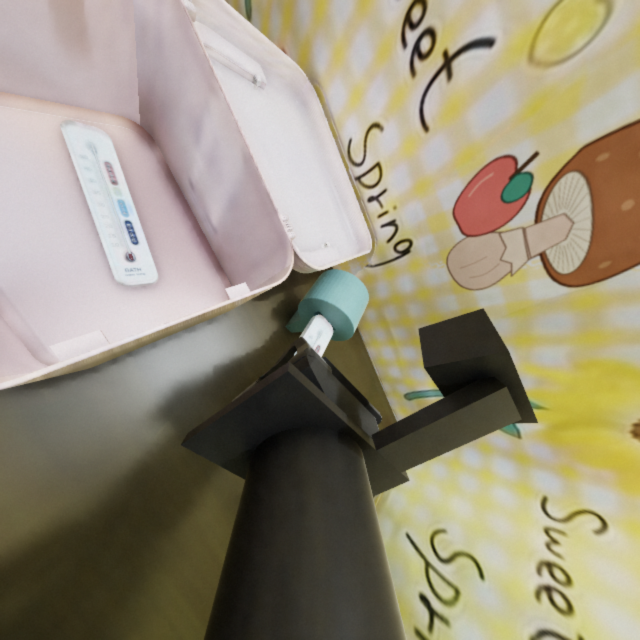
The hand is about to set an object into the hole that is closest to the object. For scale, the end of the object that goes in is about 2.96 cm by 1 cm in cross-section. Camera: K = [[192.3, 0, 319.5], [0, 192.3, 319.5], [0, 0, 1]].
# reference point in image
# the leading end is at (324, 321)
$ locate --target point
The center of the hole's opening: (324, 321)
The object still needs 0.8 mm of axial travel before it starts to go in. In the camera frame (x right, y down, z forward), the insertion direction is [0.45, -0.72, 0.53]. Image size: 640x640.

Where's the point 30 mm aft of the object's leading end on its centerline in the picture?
(313, 341)
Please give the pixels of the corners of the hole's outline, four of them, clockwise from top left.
(312, 313), (319, 311), (336, 330), (329, 331)
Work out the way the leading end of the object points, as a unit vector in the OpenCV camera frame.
[0.40, -0.69, 0.60]
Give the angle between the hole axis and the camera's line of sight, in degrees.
57.7°
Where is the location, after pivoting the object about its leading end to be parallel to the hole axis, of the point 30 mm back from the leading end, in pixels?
(312, 342)
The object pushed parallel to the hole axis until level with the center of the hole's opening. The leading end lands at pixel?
(325, 320)
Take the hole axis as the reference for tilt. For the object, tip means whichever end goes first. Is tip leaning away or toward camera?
away
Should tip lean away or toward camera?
toward
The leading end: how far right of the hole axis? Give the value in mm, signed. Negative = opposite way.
0.1
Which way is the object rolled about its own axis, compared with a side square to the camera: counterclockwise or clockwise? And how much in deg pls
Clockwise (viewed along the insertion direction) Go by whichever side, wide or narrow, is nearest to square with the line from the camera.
clockwise, 28.5°
